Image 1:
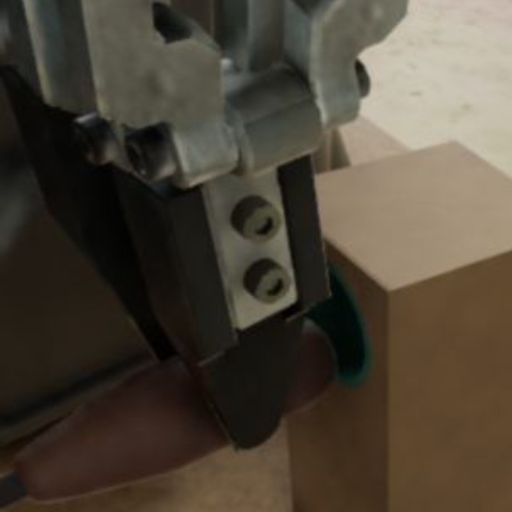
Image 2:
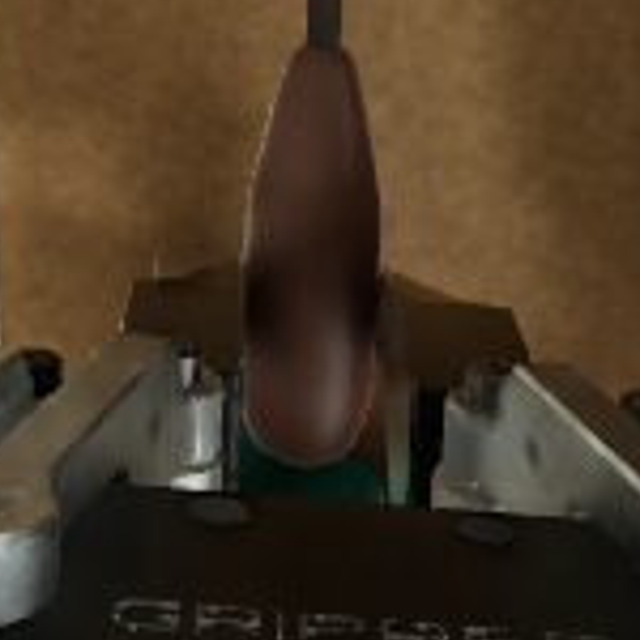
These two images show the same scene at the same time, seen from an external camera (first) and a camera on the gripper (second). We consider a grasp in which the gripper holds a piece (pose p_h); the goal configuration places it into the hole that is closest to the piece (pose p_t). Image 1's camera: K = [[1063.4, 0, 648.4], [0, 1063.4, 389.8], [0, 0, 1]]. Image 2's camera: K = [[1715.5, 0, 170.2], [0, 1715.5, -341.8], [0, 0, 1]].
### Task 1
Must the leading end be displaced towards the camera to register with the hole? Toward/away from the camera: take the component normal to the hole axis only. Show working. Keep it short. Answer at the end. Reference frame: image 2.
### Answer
Image 2: leading end at [301, 446], hole at [295, 483]
Image 1: leading end at [320, 348], hole at [329, 320]
Let g be the gap along the axis, d the offset away from image 2's camera, and s the offset to the right in image 2
s ≈ 0.1 mm
In image 2 it looks 4.3 mm out along the axis: 0.87 g + 0.49 d = 4.3
In image 1 it looks 4.0 mm across the axis (down is positive): 0.67 d - 0.74 s = 4.0
Solving: g = 1.5 mm, d = 6.1 mm
Final answer: yes

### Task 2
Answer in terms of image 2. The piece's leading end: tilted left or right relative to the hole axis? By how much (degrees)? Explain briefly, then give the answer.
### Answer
Leading end at [301, 446]
50 mm back along its center line: [322, 60]
If it were straight, that would be at [354, 66]
The difference has a component of 32.8 px left
At about 8.02 px/mm, that's 32.8 / 8.02 = 4.1 mm
Its back end leans asin(4.1 / 50) = 5° that way, so its leading end points right
Final answer: 5° right

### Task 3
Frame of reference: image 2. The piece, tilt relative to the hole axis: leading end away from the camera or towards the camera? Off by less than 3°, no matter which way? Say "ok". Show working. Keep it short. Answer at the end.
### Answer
If it were straight, the piece would be seen about 62° from end-on
It's seen about 63° from end-on
Its back end leans 63 - 62 = 1° away from the camera, so its leading end points towards the camera
Final answer: ok
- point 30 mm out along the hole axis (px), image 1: [160, 379]
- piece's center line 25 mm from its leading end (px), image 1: [190, 406]
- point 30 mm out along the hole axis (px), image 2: [327, 250]
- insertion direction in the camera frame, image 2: [-0.13, 0.99, 0.08]
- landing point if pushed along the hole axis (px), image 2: [300, 457]
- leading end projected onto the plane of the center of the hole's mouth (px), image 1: [328, 345]

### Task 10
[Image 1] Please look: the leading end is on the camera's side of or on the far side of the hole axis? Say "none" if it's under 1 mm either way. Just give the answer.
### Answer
far side

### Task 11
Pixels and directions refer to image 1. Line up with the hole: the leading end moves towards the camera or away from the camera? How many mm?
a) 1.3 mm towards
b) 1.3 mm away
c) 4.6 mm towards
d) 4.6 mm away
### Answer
c
